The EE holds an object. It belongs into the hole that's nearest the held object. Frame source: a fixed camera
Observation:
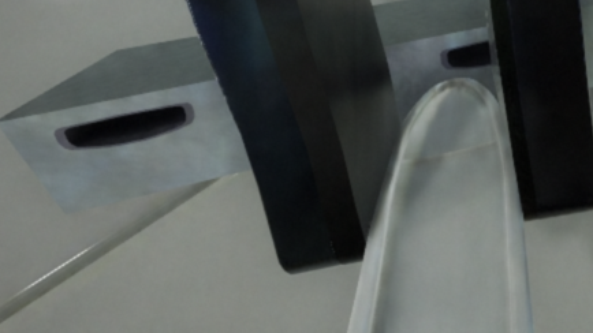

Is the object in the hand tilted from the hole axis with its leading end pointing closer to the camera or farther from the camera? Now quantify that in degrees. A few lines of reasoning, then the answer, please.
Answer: Leading end at (454, 84)
30 mm back along its center line: (446, 189)
If it were straight, that would be at (483, 201)
The difference has a component of 23.4 px closer to the camera
At about 8.45 px/mm, that's 23.4 / 8.45 = 2.8 mm
Its tail end leans asin(2.8 / 30) = 5° that way, so its leading end points farther from the camera
Final answer: farther, 5 degrees
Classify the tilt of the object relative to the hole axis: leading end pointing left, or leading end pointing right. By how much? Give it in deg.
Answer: right, 5 degrees
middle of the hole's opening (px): (490, 52)
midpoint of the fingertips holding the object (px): (454, 192)
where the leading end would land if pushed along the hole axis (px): (449, 64)
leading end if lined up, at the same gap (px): (500, 70)
